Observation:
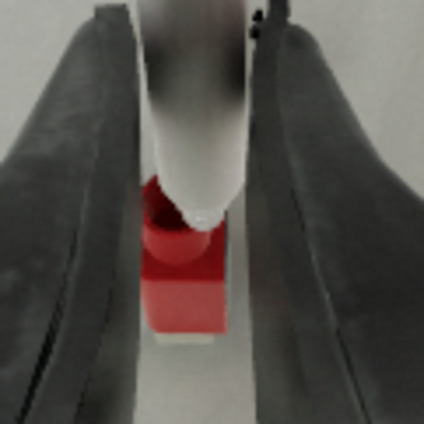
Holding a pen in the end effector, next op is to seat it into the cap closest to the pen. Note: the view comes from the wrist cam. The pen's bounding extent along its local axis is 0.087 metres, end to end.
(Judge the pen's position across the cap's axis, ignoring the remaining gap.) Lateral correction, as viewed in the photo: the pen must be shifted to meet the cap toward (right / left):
Left
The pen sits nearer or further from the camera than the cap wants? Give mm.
Nearer, 9.1 mm.
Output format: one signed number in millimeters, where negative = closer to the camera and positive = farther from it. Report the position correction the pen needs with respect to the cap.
9.1
